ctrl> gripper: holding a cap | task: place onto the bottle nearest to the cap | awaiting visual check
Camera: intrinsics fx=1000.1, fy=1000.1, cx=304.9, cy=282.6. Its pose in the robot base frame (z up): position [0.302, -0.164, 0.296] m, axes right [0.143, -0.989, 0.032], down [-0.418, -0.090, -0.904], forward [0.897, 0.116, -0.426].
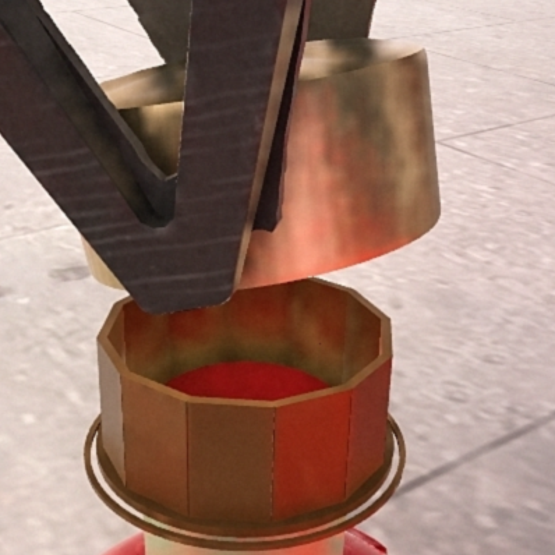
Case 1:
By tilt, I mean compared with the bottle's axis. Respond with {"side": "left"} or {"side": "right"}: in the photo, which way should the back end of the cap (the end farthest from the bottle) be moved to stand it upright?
{"side": "right"}
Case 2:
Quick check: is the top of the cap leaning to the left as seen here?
Yes.
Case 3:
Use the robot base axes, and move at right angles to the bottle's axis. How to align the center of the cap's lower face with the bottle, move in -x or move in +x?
+x
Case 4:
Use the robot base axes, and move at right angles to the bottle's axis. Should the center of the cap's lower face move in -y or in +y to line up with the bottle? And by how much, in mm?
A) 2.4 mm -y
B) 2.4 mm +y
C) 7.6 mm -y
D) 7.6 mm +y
B
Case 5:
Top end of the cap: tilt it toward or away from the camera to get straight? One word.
toward
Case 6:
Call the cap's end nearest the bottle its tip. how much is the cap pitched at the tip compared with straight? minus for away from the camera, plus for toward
+9°
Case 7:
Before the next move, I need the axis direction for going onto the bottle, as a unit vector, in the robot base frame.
[0.00, 0.00, -1.00]
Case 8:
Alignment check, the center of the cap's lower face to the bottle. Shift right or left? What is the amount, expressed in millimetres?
2.3 mm left
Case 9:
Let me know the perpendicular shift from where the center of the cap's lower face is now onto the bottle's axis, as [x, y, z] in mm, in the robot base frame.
[0.6, 2.4, 0.0]
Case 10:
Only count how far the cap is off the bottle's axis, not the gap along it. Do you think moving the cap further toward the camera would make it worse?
Yes
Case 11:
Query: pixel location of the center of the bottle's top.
(248, 327)
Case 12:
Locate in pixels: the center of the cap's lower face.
(265, 237)
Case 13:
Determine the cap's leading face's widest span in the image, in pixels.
356
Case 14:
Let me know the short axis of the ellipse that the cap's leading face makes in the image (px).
85
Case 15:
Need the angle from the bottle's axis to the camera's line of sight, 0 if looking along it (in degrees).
62
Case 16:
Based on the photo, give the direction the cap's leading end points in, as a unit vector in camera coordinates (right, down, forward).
[0.16, 0.95, 0.29]
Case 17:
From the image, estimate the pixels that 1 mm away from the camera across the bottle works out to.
3.3
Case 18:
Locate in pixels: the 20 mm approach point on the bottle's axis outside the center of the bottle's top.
(249, 194)
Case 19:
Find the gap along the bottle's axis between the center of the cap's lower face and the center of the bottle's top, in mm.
14.3
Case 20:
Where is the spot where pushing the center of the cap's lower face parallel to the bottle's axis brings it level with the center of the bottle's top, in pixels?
(264, 330)
